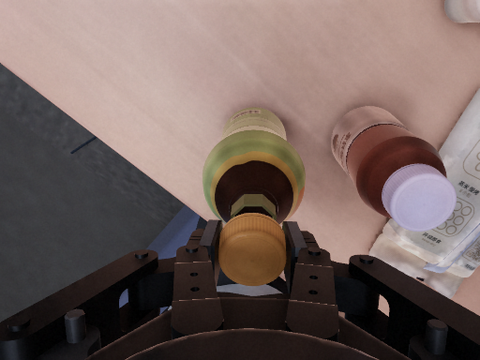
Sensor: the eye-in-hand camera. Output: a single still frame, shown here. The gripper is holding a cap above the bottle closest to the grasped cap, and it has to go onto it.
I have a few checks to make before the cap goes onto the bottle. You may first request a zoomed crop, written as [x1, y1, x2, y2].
[190, 160, 310, 280]
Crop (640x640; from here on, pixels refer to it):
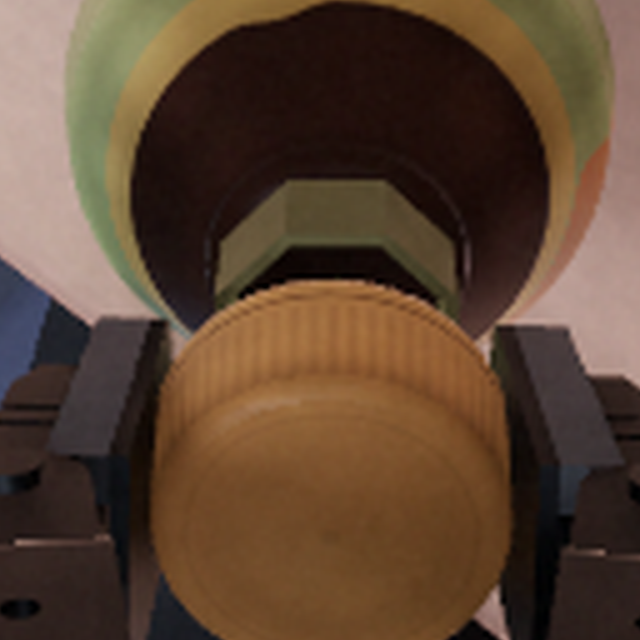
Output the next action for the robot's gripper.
Swing the cap's back end 3.2 degrees to the near side, pivoting on its leading end. Shift the cap 3.1 mm to the far side. Then guide it straight on.
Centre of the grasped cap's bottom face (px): (331, 424)
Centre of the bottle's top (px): (336, 343)
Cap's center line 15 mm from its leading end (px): (330, 528)
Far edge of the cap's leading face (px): (328, 565)
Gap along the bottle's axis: 20.8 mm
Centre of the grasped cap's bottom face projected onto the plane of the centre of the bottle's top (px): (333, 316)
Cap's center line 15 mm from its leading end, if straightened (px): (329, 519)
